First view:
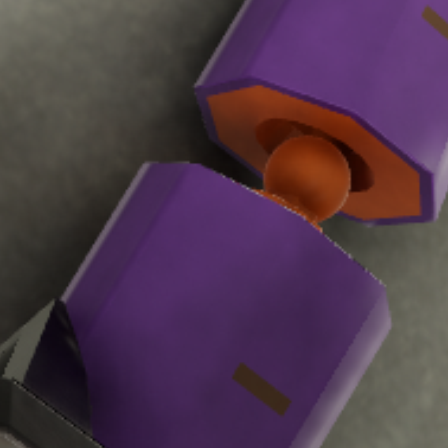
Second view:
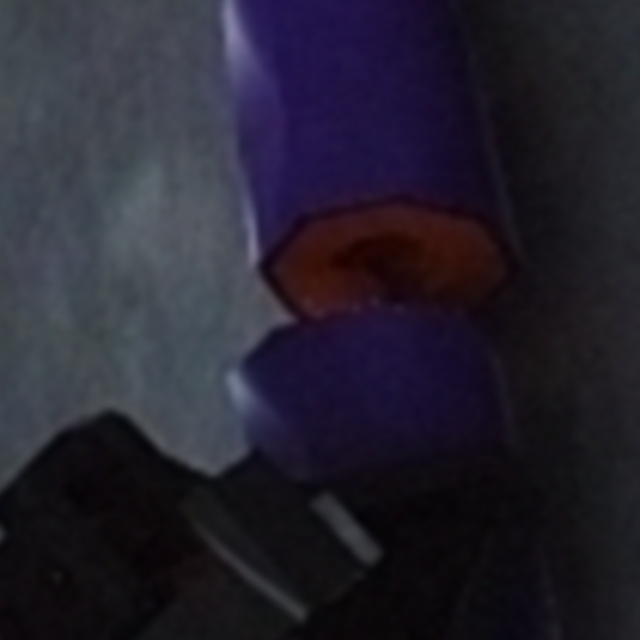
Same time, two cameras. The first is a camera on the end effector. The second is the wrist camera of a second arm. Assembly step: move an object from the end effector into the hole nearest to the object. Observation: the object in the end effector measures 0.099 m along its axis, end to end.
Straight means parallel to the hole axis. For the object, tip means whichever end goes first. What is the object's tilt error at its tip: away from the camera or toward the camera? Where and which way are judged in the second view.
The tip is off by 5° toward the camera.
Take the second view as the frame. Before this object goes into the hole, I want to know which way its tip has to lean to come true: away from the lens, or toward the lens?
Away from the lens
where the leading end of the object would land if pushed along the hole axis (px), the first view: (330, 140)
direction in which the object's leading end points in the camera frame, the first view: [0.51, -0.77, 0.40]
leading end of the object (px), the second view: (340, 271)
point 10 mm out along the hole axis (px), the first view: (282, 220)
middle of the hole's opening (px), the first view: (314, 155)
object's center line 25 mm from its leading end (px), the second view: (381, 428)
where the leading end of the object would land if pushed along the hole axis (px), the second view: (339, 268)
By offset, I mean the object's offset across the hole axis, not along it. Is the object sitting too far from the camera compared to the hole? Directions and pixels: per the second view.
No
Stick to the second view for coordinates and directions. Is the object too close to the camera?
Yes.
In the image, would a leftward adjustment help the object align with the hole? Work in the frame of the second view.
No
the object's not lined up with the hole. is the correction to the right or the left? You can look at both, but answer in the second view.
to the right
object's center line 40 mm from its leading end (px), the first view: (160, 422)
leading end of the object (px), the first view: (328, 144)
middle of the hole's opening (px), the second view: (391, 268)
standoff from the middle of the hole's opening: 0.6 mm
